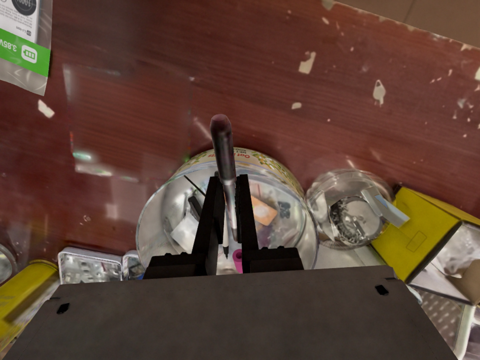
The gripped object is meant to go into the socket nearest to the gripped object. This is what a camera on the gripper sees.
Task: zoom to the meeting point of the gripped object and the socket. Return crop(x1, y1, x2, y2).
crop(190, 200, 290, 300)
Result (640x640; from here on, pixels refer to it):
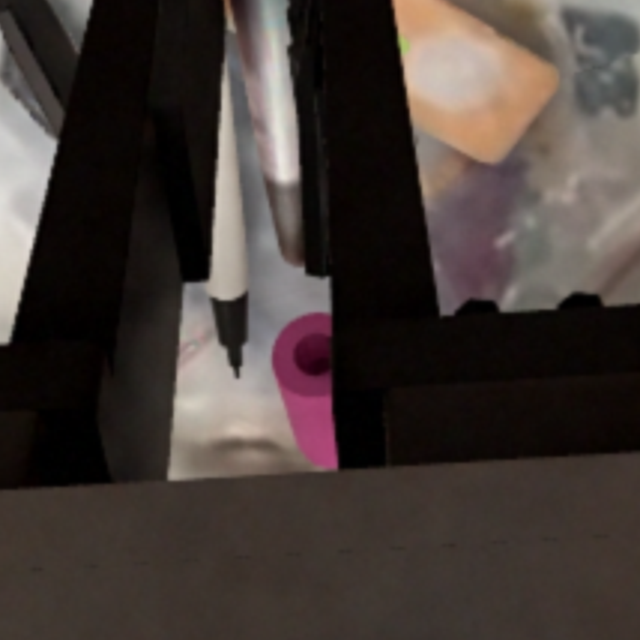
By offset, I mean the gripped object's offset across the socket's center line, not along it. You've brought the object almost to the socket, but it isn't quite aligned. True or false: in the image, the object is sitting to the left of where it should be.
False
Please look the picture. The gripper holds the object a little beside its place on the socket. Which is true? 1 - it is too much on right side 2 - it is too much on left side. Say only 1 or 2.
1
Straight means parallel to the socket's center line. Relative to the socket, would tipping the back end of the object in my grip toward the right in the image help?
No
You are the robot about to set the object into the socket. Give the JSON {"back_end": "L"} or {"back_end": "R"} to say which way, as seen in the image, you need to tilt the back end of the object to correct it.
{"back_end": "L"}
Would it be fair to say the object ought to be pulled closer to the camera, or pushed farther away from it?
pushed
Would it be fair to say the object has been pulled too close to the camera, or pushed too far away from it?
pulled
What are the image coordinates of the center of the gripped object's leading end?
(301, 250)
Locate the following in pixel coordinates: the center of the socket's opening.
(315, 354)
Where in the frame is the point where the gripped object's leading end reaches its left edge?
(280, 255)
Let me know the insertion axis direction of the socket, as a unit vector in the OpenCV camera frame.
[0.12, 0.70, 0.70]
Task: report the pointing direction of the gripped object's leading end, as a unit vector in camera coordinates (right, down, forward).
[0.07, 0.71, 0.70]
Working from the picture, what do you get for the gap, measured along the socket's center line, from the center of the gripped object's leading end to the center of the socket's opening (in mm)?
40.8
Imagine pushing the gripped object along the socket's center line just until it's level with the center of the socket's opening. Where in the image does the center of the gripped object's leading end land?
(329, 359)
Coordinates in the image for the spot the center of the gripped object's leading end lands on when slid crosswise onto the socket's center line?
(286, 244)
